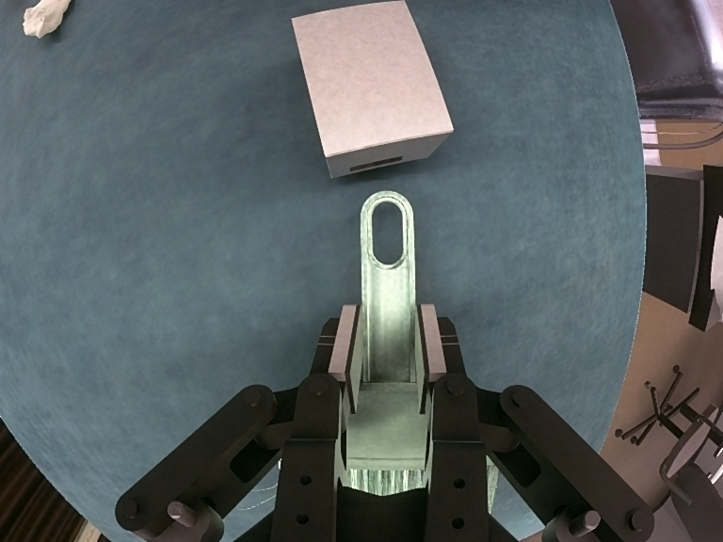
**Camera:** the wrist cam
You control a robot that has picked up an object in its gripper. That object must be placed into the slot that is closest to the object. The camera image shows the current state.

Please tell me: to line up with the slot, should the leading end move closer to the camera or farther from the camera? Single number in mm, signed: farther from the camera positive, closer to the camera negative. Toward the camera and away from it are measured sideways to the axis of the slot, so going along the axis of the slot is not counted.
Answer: 3.4

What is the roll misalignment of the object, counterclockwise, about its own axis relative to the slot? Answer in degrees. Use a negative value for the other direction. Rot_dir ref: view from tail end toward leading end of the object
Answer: 8

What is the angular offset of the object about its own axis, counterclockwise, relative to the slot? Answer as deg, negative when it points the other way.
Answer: 8

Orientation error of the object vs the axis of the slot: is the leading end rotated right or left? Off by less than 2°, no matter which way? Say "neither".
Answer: Right

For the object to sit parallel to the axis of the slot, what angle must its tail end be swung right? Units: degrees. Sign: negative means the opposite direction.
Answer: 13
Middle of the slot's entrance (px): [376, 163]
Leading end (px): [386, 191]
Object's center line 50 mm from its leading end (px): [388, 316]
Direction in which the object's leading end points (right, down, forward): [-0.03, -0.99, -0.12]
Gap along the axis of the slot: 12.6 mm
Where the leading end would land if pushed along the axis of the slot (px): [378, 161]
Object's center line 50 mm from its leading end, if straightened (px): [415, 312]
